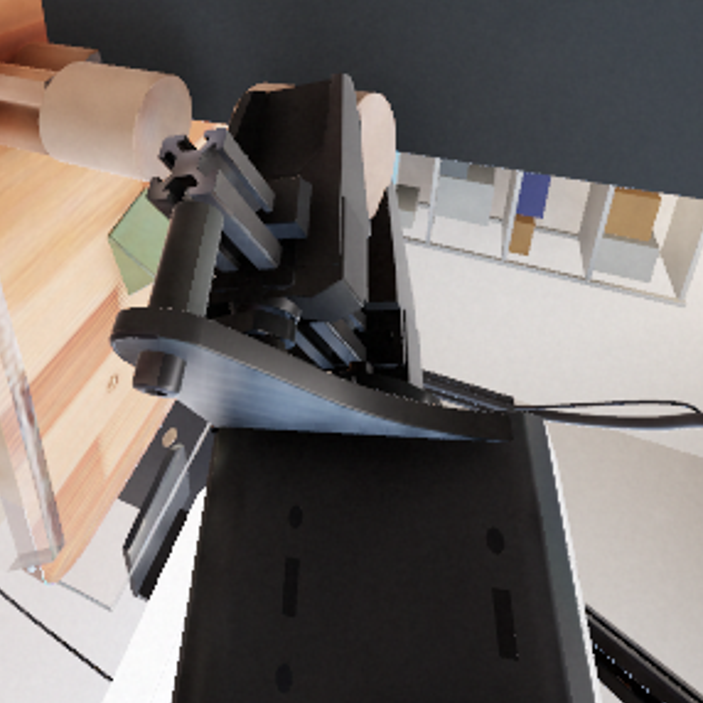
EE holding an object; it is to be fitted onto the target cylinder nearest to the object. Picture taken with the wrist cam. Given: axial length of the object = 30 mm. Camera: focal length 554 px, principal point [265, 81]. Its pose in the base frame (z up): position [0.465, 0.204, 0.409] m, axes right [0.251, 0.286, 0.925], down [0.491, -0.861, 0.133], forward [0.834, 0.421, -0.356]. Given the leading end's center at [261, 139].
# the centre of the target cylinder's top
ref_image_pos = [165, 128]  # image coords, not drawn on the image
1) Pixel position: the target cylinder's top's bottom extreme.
[153, 183]
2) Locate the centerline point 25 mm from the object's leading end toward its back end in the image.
[350, 154]
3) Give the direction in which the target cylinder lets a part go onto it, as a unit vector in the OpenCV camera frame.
[-0.92, -0.13, 0.36]
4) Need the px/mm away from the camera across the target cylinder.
1.9
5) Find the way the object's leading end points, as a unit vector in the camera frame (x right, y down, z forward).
[-0.81, -0.07, 0.58]
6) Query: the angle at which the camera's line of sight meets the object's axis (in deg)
55 degrees
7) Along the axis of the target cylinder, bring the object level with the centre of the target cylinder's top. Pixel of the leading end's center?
[166, 122]
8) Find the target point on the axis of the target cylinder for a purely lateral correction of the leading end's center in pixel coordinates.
[259, 146]
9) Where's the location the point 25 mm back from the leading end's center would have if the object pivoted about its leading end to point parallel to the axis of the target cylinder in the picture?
[358, 157]
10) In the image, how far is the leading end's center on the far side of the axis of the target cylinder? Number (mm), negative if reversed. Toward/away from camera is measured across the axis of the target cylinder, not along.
0
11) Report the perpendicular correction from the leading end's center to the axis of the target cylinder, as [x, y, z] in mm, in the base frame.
[0.4, -1.7, 0.0]
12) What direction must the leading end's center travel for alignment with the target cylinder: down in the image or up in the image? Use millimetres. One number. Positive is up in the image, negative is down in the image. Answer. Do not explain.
-2
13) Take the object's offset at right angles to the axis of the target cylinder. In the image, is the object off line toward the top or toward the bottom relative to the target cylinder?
Toward the top
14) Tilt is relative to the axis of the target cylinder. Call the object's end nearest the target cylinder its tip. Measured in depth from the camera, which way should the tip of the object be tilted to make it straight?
Toward the camera
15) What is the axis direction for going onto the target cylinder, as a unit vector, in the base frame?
[0.00, 0.00, -1.00]
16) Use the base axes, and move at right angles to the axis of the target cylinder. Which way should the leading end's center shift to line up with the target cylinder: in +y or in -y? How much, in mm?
-y, 2 mm
